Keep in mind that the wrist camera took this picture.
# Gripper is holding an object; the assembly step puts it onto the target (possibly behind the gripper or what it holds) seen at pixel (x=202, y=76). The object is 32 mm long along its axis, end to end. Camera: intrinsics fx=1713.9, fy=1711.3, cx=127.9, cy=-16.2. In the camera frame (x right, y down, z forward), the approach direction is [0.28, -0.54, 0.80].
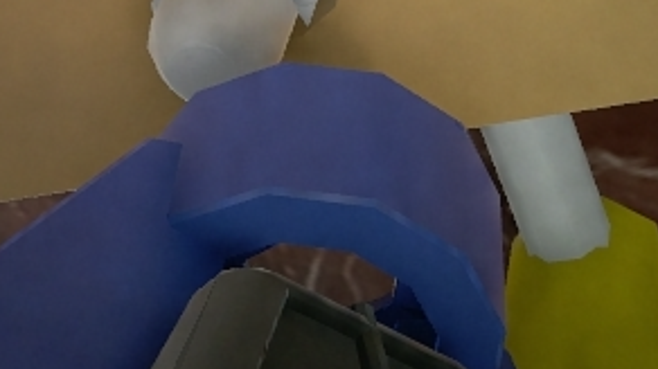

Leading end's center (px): (316, 206)
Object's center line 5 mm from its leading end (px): (311, 260)
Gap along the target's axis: 11.3 mm
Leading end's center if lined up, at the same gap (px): (157, 181)
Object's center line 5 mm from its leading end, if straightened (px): (299, 261)
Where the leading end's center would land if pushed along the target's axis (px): (349, 96)
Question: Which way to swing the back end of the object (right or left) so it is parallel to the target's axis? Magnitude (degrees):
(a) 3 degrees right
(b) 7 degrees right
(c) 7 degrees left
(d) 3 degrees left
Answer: c
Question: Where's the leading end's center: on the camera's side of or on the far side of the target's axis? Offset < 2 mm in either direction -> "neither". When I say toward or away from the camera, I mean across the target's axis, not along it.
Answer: Camera's side
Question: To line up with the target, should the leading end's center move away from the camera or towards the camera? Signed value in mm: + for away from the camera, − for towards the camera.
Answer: 2.7
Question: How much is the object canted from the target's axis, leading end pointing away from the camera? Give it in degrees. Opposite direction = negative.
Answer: 4
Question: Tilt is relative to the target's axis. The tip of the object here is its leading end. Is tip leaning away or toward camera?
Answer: away
